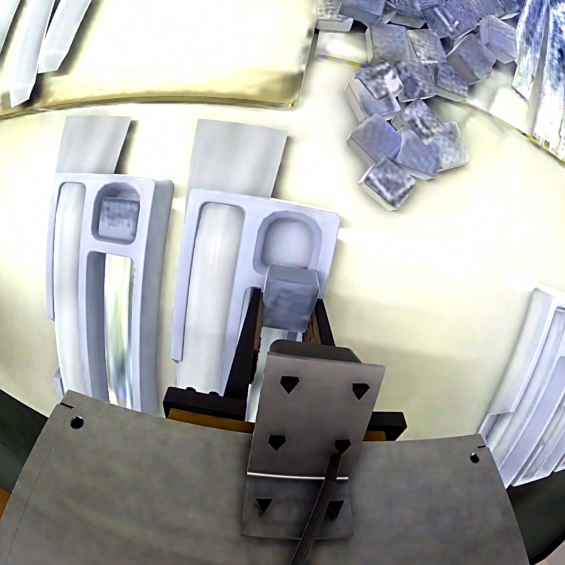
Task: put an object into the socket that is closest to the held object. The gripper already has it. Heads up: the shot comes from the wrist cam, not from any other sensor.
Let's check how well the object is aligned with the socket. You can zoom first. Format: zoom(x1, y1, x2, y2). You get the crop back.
zoom(170, 120, 430, 380)
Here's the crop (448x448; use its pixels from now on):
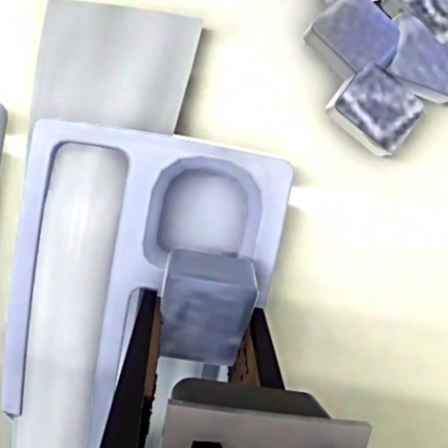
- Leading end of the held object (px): (203, 293)
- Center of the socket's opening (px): (203, 223)
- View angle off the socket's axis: 5 degrees
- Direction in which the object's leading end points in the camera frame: [0.01, -0.53, 0.85]
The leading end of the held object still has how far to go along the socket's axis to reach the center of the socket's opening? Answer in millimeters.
Can't tell exactly from nearly end-on: roughly 2 to 20 mm. A side view would settle it.
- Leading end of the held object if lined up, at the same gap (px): (203, 225)
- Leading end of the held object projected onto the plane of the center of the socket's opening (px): (203, 288)
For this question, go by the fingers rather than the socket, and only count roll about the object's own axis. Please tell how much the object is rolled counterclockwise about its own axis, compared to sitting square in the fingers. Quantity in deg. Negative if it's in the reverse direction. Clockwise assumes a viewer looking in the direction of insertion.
0
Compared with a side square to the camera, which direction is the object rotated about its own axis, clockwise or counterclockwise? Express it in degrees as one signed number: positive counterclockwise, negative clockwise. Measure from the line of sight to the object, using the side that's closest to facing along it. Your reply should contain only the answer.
-12
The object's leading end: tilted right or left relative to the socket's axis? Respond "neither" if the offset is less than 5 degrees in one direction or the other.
neither
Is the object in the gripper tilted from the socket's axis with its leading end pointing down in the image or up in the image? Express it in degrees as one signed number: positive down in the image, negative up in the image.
-20
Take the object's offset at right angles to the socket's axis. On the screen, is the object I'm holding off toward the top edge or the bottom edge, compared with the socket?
bottom
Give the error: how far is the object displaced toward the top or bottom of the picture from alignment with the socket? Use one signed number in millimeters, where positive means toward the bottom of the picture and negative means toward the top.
+23 mm
